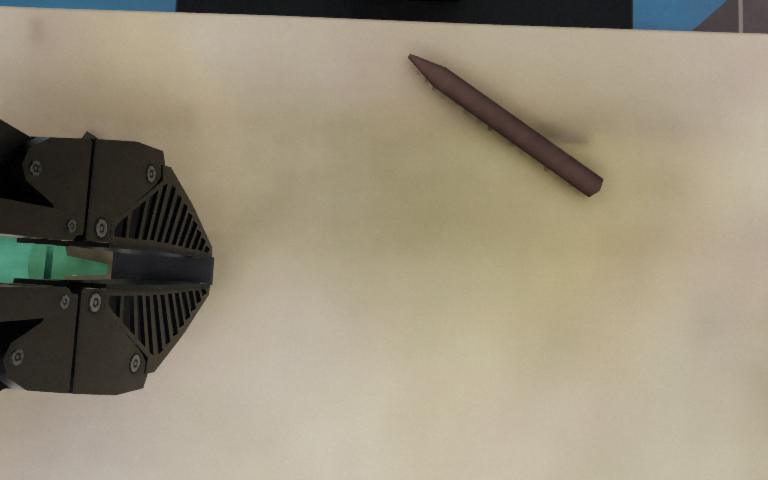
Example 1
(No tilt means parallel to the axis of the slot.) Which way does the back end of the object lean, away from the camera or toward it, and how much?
Toward the camera, 6 degrees.
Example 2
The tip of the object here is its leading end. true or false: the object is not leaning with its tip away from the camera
false
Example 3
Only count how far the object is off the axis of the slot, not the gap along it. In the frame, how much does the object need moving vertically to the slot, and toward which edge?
1 mm, toward the bottom edge
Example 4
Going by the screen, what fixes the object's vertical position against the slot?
Bring it lower
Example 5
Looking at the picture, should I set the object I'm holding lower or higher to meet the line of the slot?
lower
